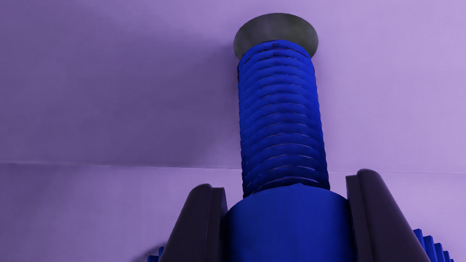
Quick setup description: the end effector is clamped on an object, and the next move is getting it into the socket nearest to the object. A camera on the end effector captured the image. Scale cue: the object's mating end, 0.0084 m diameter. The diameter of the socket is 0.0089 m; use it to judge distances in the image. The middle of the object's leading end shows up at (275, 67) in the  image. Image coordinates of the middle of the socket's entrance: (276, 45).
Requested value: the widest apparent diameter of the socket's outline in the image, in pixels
84
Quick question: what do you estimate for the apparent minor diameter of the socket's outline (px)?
58
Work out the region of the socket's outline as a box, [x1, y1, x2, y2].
[234, 14, 317, 73]
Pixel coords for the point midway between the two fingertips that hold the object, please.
(297, 230)
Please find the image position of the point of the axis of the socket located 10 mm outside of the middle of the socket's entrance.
(281, 115)
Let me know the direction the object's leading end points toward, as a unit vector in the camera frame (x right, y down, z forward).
[-0.08, -0.69, 0.72]
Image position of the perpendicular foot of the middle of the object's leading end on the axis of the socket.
(276, 55)
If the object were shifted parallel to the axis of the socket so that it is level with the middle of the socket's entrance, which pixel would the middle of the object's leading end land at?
(274, 57)
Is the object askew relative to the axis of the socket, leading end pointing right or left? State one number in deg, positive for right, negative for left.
0
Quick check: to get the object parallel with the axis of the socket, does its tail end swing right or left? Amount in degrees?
0 deg
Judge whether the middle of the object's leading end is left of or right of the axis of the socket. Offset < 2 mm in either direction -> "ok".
ok
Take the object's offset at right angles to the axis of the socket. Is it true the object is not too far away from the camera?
No
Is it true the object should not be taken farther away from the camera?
Yes
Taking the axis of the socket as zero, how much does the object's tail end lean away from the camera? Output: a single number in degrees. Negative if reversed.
-1
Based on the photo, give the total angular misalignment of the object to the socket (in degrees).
1
